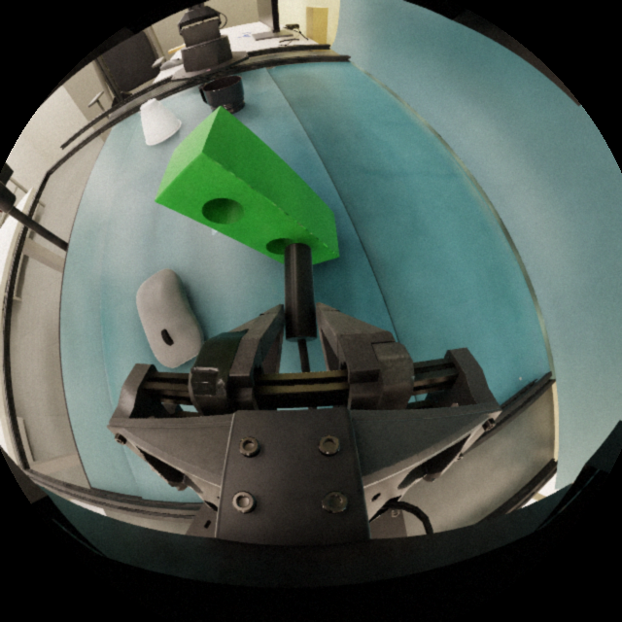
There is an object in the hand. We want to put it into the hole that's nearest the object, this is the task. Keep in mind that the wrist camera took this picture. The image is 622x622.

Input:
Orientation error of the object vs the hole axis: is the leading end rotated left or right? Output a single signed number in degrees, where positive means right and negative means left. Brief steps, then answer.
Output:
Leading end at [297, 250]
50 mm back along its center line: [300, 309]
If it were straight, that would be at [300, 311]
The difference has a component of 0.8 px left
At about 1.38 px/mm, that's 0.8 / 1.38 = 0.6 mm
Its tail end leans asin(0.6 / 50) = 1° that way, so its leading end points right
So: 1
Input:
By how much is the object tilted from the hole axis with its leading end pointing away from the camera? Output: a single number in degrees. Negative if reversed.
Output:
5
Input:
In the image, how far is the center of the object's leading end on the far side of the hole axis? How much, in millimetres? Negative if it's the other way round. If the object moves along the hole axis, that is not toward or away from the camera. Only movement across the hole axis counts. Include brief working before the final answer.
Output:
Leading end at [297, 250], hole at [283, 246]
Gap along the axis ≈ 4.0 mm
Pushed straight in, it lands at [297, 245]
Its miss has a component of 0.5 px toward the camera
Scale that way ≈ 0.59 px/mm
Offset = 0.5 / 0.59 = 0.8 mm
So: -0.8
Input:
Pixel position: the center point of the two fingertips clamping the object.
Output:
[299, 307]
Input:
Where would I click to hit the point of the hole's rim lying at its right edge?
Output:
[300, 246]
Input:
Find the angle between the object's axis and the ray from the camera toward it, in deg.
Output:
57
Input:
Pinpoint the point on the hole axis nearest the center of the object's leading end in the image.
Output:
[283, 251]
